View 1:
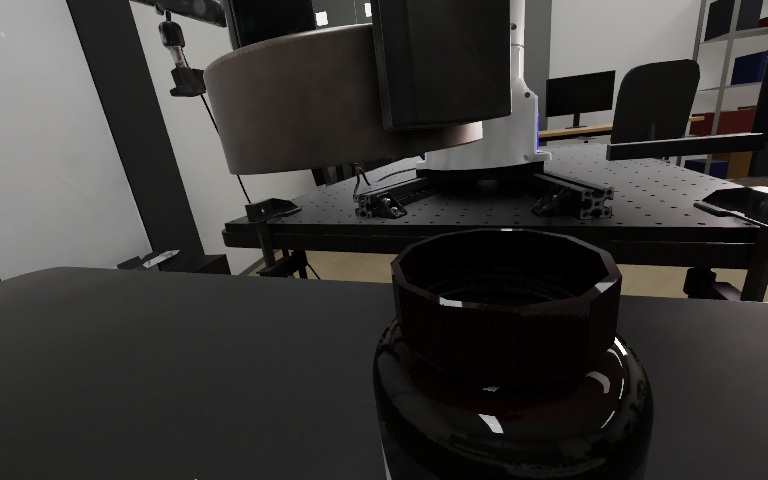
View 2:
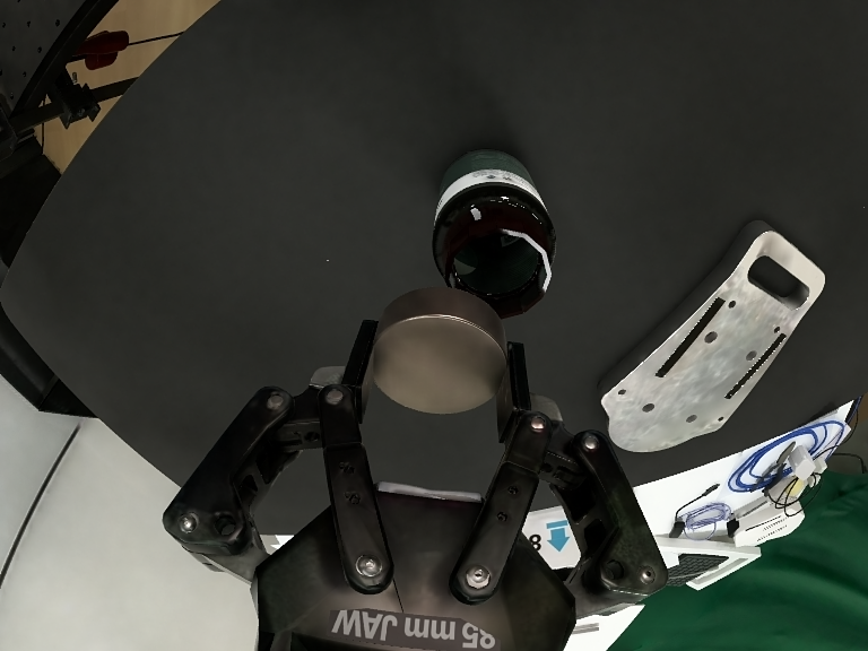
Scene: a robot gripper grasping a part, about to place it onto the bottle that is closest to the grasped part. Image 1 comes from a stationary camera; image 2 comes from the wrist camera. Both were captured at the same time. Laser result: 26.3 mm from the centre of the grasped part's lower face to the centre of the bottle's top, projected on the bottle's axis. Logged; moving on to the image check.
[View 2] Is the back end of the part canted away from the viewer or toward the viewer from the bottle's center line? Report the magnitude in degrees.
away, 1°
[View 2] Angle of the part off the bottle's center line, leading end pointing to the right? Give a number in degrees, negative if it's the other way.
+1
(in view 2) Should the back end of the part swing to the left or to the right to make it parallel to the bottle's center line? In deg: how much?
right, 1°
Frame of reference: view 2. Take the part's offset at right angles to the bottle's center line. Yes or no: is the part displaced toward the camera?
No
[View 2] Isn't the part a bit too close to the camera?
No
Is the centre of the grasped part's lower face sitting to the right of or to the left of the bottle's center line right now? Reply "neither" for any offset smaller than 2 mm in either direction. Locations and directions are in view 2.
left
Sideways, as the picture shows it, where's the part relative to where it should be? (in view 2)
Too far left
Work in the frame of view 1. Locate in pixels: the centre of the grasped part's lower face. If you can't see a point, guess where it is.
[357, 153]
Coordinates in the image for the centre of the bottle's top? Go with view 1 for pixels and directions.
[494, 257]
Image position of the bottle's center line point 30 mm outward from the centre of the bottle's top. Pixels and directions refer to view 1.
[492, 120]
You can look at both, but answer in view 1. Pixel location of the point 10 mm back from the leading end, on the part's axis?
[350, 107]
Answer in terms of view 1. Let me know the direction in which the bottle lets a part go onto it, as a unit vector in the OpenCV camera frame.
[0.11, 0.95, 0.30]
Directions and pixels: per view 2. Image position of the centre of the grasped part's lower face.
[440, 340]
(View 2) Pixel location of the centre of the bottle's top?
[498, 277]
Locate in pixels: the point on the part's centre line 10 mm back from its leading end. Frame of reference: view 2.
[438, 356]
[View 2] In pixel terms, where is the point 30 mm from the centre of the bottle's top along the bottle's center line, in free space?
[503, 318]
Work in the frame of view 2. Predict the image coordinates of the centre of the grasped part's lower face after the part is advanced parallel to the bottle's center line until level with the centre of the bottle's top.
[443, 303]
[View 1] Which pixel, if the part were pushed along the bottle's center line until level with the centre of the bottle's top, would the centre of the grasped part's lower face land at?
[372, 261]
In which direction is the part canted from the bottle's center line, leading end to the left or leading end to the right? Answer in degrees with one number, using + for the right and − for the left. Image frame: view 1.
+1
